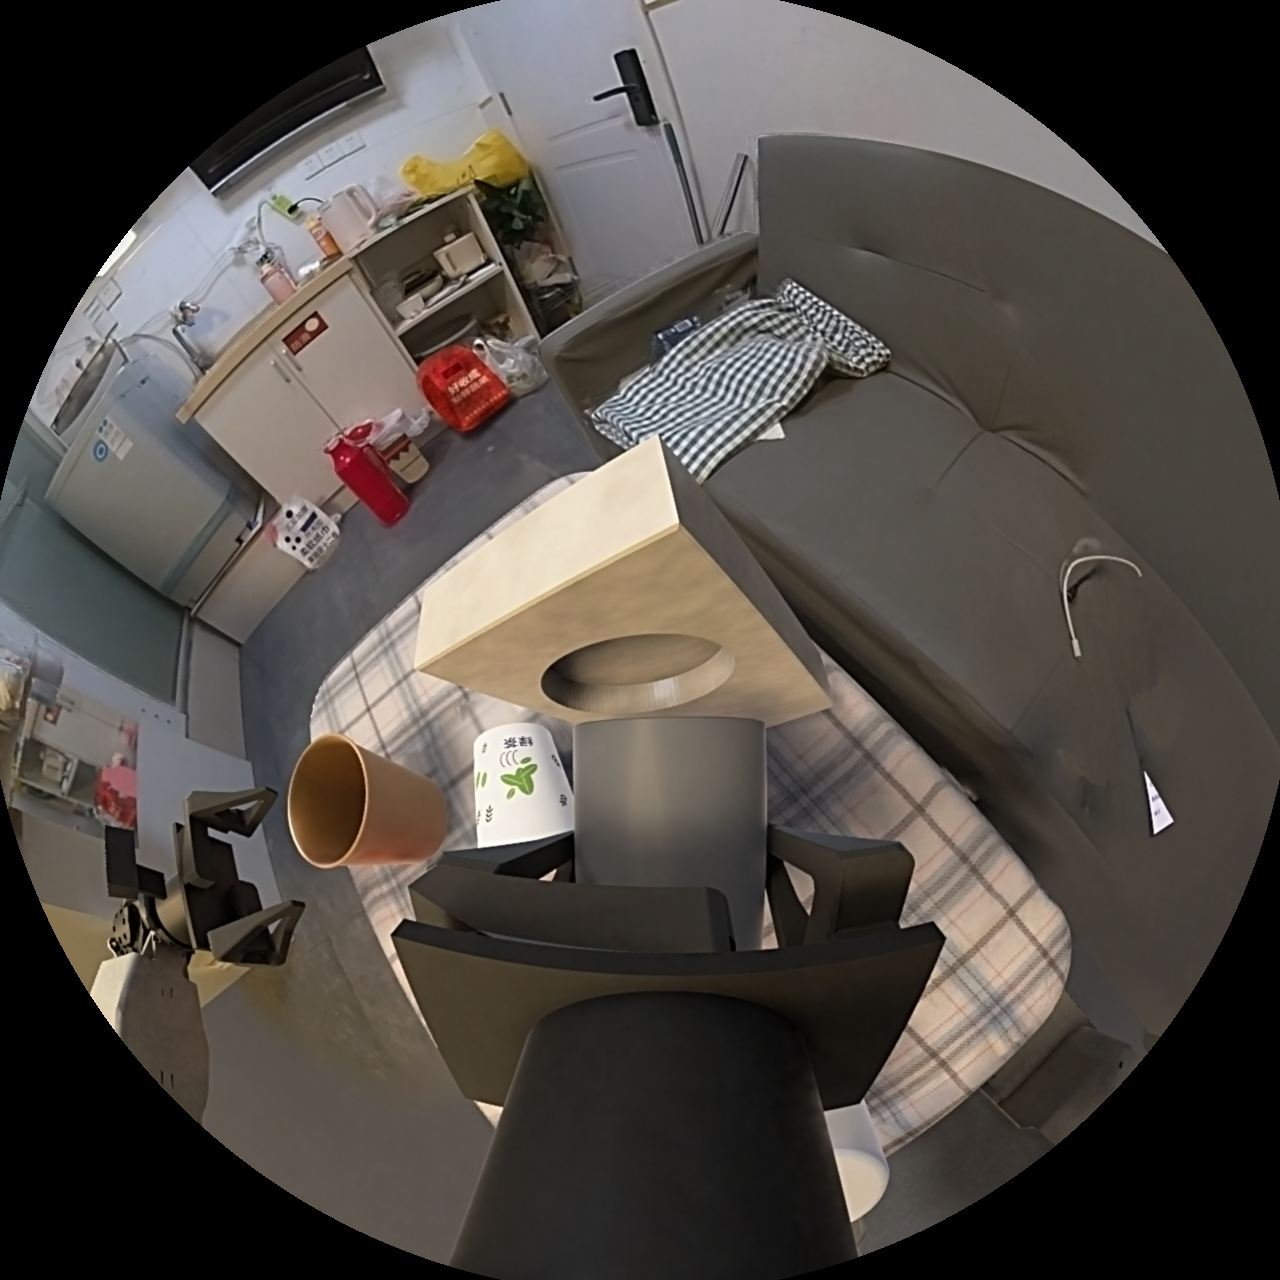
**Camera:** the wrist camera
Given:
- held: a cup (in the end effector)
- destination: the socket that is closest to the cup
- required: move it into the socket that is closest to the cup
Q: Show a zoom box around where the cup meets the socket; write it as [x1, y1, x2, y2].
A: [470, 530, 840, 900]
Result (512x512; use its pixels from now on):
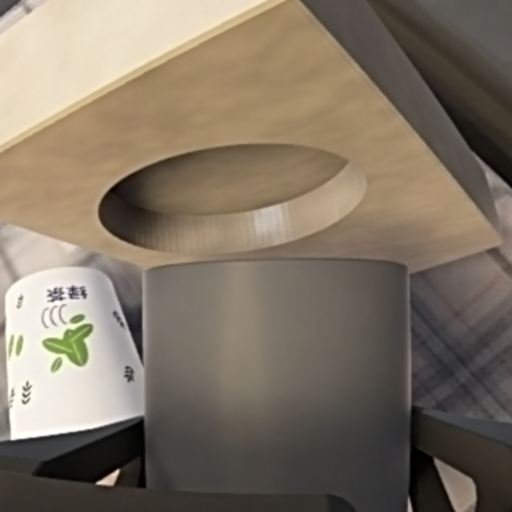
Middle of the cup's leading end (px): [275, 273]
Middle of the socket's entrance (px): [233, 209]
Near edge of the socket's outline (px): [220, 146]
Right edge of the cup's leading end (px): [405, 269]
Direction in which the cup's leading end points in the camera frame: [-0.01, -0.96, 0.29]
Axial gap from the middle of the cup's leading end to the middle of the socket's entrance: 17.0 mm
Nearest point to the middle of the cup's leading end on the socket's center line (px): [240, 268]
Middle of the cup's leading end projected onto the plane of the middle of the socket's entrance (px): [267, 216]

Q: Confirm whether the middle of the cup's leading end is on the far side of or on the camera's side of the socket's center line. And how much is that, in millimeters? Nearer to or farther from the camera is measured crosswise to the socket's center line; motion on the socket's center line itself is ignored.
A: Far side, 8.8 mm

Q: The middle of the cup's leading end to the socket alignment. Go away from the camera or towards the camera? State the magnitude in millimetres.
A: Towards, 8.8 mm

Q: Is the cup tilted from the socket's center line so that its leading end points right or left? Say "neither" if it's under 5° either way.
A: Right

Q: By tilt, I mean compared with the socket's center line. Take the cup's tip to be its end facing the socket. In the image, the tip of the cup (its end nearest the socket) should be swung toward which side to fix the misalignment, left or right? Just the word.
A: left

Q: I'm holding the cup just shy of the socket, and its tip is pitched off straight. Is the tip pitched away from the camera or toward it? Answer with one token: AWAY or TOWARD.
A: TOWARD
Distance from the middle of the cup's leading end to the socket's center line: 12.7 mm
